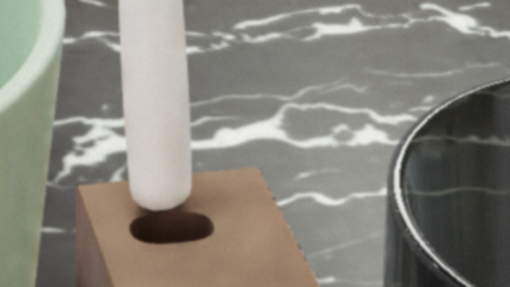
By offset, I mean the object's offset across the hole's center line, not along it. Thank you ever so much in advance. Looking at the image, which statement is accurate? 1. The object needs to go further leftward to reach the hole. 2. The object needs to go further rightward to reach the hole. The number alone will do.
2

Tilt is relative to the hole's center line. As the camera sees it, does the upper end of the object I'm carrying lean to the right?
No

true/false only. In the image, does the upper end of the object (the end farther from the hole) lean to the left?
true

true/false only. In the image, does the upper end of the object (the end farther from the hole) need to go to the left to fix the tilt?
false

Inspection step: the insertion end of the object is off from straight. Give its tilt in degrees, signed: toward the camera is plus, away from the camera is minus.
11°

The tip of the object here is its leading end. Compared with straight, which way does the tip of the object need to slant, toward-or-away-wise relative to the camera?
Away from the camera

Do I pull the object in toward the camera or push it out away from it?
Pull it in toward the camera, 6 mm.
